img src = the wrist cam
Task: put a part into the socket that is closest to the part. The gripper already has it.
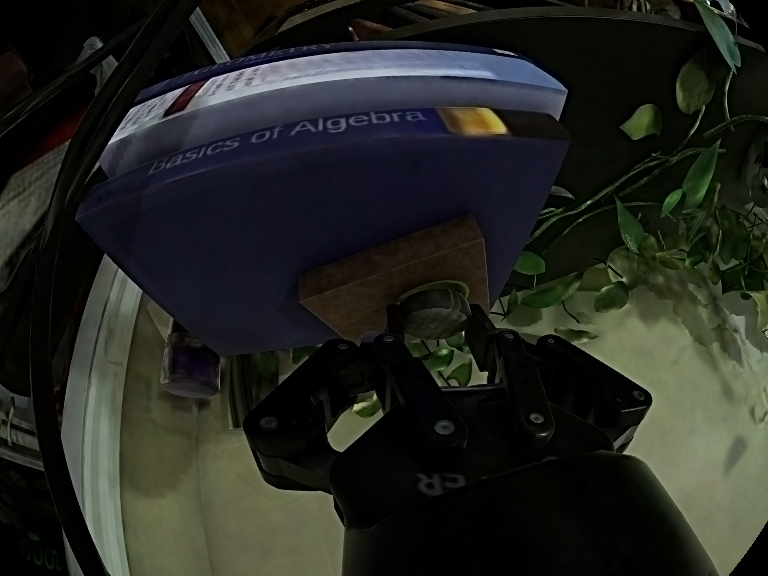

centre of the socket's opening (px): (431, 301)
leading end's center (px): (432, 304)
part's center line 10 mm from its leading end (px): (433, 319)
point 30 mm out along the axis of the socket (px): (445, 348)
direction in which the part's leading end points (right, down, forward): [0.00, -0.79, 0.62]
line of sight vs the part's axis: 55°
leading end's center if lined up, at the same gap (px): (433, 307)
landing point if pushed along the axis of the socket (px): (430, 298)
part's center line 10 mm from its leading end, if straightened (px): (436, 319)

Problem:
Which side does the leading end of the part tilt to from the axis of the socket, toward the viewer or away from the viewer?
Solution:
away

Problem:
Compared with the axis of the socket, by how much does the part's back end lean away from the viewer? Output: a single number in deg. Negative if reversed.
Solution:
-7

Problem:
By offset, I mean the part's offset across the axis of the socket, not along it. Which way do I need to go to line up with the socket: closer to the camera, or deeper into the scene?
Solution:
Deeper into the scene.

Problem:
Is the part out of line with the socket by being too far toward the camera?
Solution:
Yes

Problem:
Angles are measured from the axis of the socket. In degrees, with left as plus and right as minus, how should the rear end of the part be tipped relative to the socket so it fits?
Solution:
-8°
